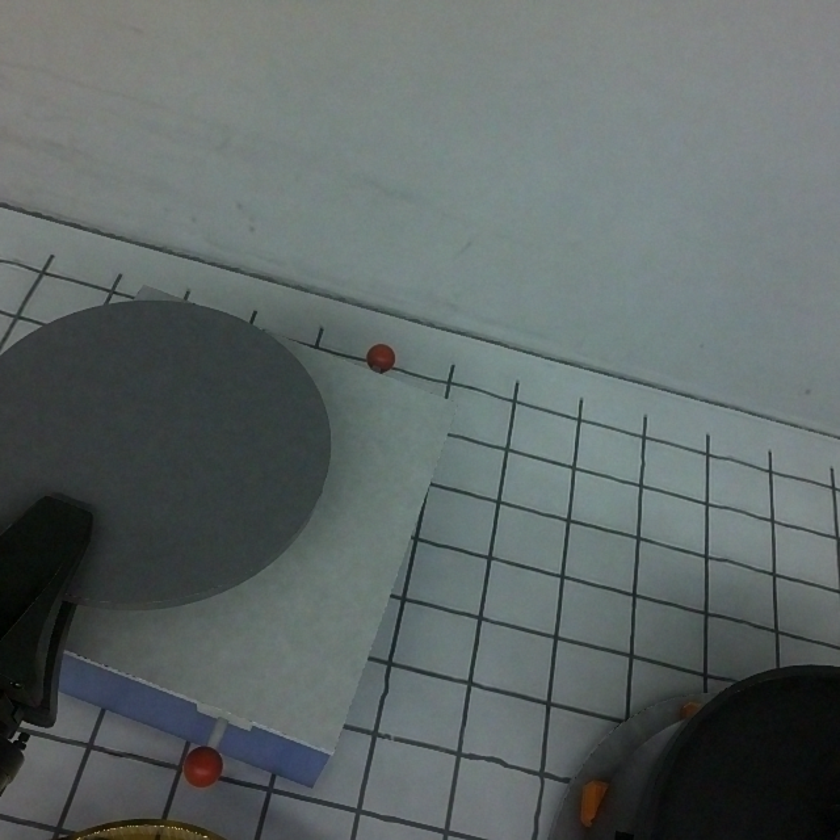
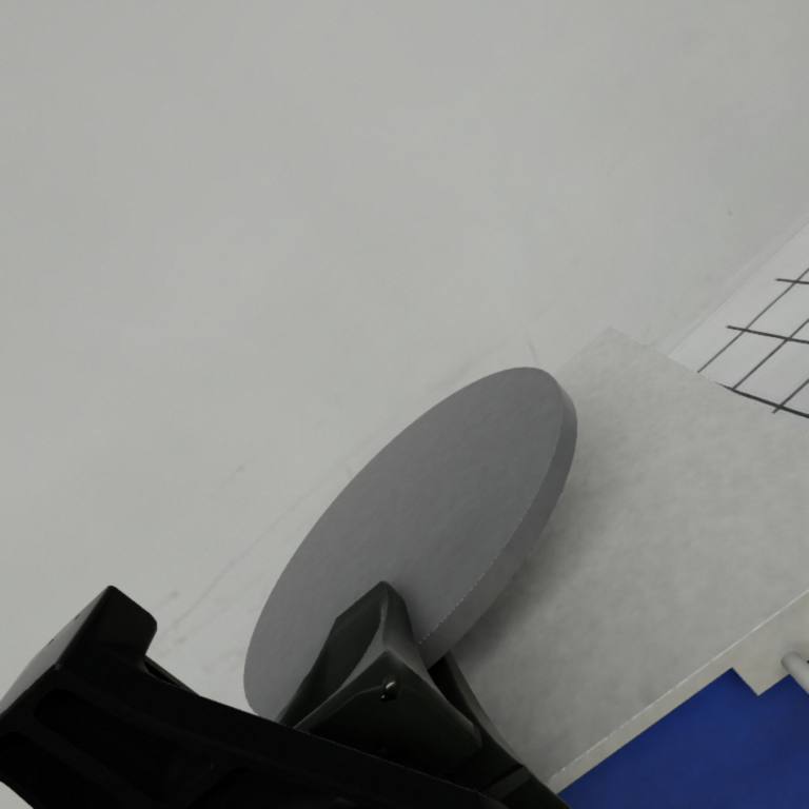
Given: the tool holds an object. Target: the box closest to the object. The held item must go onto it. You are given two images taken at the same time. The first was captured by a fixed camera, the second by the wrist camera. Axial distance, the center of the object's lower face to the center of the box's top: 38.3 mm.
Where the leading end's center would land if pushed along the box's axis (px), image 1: (157, 484)
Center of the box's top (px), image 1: (226, 489)
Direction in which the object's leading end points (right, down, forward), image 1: [-0.18, 0.57, 0.80]
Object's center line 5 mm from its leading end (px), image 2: (395, 522)
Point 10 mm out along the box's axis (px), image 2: (509, 514)
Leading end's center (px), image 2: (405, 531)
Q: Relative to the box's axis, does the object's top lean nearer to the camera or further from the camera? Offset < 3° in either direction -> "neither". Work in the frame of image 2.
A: Further
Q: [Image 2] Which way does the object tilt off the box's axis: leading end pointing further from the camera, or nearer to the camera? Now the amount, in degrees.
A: 4.3° nearer
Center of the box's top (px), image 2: (525, 530)
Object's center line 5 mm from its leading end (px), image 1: (150, 436)
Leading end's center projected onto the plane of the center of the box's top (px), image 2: (472, 593)
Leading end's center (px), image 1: (151, 443)
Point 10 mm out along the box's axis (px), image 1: (226, 479)
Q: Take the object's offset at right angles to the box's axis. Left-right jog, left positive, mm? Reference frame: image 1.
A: -31 mm
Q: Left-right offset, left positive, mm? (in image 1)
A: 31 mm
